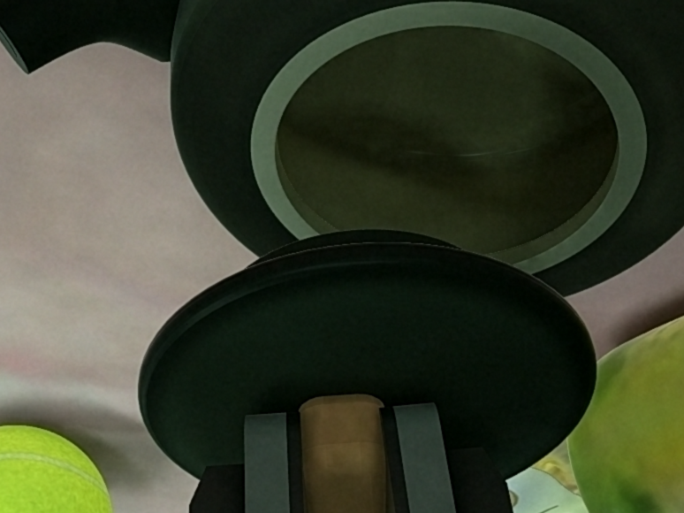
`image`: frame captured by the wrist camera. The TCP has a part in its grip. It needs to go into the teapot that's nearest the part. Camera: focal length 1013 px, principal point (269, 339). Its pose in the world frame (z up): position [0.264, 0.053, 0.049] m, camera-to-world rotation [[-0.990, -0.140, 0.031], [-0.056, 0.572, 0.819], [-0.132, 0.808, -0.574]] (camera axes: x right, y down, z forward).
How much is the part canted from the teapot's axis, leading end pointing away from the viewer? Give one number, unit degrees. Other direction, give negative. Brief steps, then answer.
If it were straight, the part would be seen about 54° from end-on
It's seen about 53° from end-on
Its rear end leans 54 - 53 = 1° toward the viewer, so its leading end points away from the viewer
Answer: 1
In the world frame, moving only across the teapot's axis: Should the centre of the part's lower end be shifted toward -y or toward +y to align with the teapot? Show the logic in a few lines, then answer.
Move to the right ≈ 10.2 mm, along [-0.99, -0.11, 0.00]
Move away from the viewer ≈ -5.8 mm, along [-0.11, 0.99, 0.00]
y: 10.2 × -0.11 + -5.8 × 0.99 = -6.9 mm
Answer: -y
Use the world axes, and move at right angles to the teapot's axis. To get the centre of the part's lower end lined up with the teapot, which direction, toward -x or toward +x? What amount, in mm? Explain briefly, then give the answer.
Move to the right ≈ 10.2 mm, along [-0.99, -0.11, 0.00]
Move away from the viewer ≈ -5.8 mm, along [-0.11, 0.99, 0.00]
x: 10.2 × -0.99 + -5.8 × -0.11 = -9.5 mm
Answer: 9.5 mm -x
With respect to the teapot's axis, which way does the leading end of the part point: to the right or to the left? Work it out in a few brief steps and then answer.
Leading end at (358, 330)
20 mm back along its center line: (368, 453)
If it were straight, that would be at (346, 455)
The difference has a component of 22.4 px to the right
At about 7.78 px/mm, that's 22.4 / 7.78 = 2.9 mm
Its rear end leans asin(2.9 / 20) = 8° that way, so its leading end points to the left
Answer: left
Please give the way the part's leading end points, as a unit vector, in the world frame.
[0.14, 0.04, -0.99]
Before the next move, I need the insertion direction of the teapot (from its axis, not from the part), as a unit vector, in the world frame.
[0.00, 0.00, -1.00]
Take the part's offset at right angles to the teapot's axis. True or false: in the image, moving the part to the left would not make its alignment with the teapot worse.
False
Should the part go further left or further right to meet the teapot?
right
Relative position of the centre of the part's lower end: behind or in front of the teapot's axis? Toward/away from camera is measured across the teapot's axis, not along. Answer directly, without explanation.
behind
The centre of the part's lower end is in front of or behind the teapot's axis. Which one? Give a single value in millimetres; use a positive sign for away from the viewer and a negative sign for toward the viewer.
5.8
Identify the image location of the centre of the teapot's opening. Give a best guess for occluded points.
(441, 167)
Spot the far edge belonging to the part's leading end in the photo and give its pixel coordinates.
(356, 412)
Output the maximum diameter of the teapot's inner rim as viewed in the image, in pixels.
345
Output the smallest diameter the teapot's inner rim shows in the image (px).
246
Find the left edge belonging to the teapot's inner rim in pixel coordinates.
(273, 157)
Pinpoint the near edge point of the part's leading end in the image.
(361, 227)
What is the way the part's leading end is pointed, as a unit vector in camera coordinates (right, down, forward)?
[-0.01, -0.80, 0.60]
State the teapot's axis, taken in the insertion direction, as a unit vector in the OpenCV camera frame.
[0.13, -0.81, 0.57]
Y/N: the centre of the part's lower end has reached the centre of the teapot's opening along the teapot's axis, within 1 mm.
no
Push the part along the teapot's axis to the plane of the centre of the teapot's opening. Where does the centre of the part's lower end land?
(373, 190)
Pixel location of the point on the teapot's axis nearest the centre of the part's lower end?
(434, 310)
